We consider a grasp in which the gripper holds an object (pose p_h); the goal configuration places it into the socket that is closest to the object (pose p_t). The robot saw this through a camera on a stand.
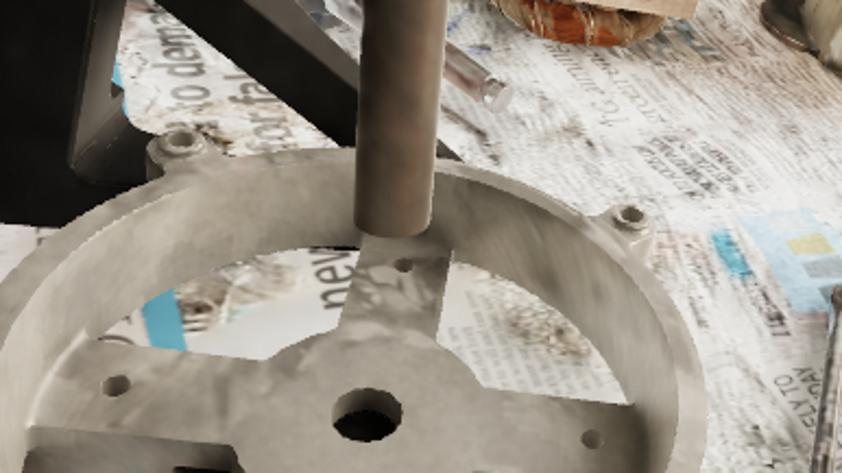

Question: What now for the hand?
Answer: Swing the object's upper end 4° right and 7° towards the camera, pivoting on its lower end. Then slide it straight in.
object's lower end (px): (391, 218)
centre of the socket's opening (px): (367, 414)
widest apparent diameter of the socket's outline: 70 px
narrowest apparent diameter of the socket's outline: 52 px
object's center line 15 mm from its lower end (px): (400, 87)
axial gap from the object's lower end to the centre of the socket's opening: 30.5 mm
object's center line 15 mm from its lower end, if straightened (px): (409, 97)
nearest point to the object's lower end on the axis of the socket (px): (395, 219)
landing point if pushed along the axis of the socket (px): (363, 413)
